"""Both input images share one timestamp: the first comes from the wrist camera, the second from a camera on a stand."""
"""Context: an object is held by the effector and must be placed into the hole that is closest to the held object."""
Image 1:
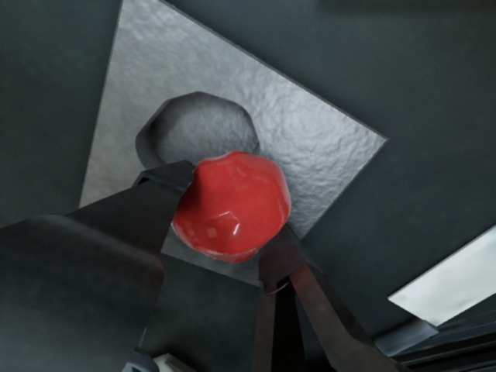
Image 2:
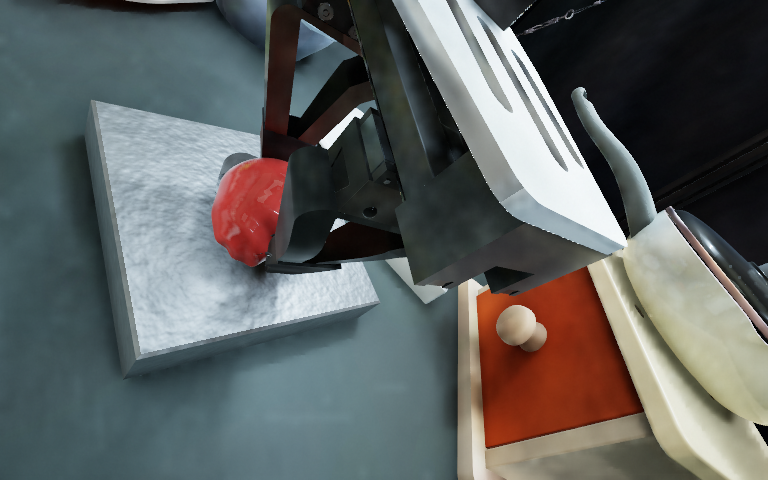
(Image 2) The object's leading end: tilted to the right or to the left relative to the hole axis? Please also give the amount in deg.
6° left
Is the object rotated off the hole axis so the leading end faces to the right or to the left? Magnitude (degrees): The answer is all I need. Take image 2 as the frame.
6° left
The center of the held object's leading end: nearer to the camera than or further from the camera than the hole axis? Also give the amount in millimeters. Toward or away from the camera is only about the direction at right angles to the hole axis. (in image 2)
23.9 mm nearer
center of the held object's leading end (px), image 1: [232, 205]
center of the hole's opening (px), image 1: [201, 156]
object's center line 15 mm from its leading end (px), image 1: [234, 226]
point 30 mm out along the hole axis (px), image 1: [185, 192]
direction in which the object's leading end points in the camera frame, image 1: [-0.10, -0.49, 0.87]
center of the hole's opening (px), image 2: [268, 195]
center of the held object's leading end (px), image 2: [267, 221]
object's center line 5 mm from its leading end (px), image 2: [273, 216]
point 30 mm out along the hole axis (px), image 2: [296, 157]
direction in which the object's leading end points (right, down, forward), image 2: [-0.70, 0.45, 0.56]
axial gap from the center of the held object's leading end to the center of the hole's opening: 8.5 mm
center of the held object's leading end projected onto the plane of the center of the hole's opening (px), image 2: [259, 231]
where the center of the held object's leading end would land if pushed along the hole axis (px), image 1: [233, 195]
